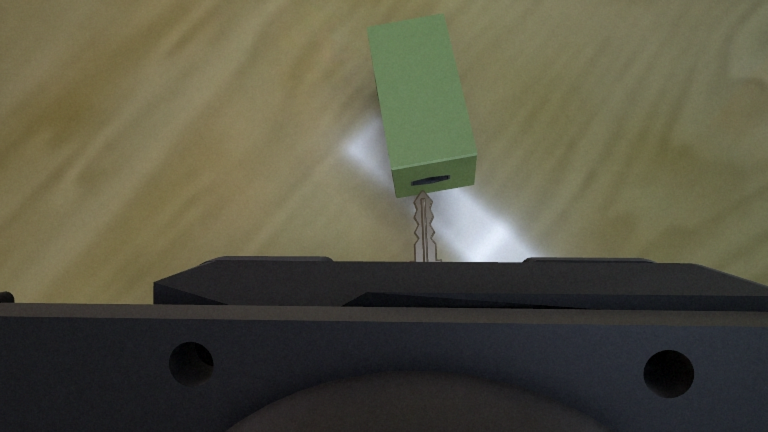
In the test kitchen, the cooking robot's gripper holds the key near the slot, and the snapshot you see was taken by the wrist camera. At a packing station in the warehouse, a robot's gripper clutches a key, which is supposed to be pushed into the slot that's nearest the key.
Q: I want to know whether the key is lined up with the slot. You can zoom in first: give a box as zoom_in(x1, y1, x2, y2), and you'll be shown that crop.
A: zoom_in(370, 160, 480, 270)
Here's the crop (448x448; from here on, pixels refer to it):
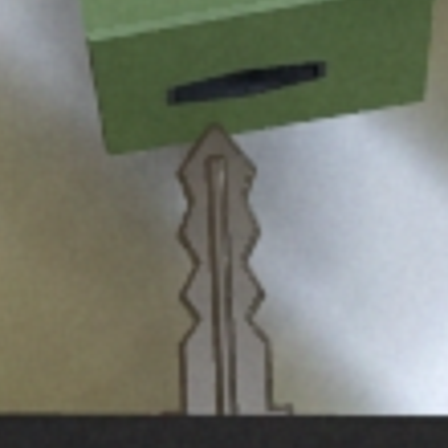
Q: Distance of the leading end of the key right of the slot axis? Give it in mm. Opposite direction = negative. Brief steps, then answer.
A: Leading end at (214, 126), slot at (246, 83)
Gap along the axis ≈ 2.6 mm
Pushed straight in, it lands at (207, 89)
Its miss has a component of 39.9 px left
Scale that way ≈ 15.96 px/mm
Offset = 39.9 / 15.96 = 2.5 mm
=> -2.5
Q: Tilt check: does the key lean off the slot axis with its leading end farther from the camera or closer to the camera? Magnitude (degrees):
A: 7° closer
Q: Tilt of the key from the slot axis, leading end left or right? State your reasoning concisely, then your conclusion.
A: Leading end at (214, 126)
10 mm back along its center line: (221, 281)
If it were straight, that would be at (242, 271)
The difference has a component of 22.7 px left
At about 16.41 px/mm, that's 22.7 / 16.41 = 1.4 mm
Its back end leans asin(1.4 / 10) = 8° that way, so its leading end points right
=> Right
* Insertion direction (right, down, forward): [-0.15, -0.90, 0.41]
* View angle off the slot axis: 64°
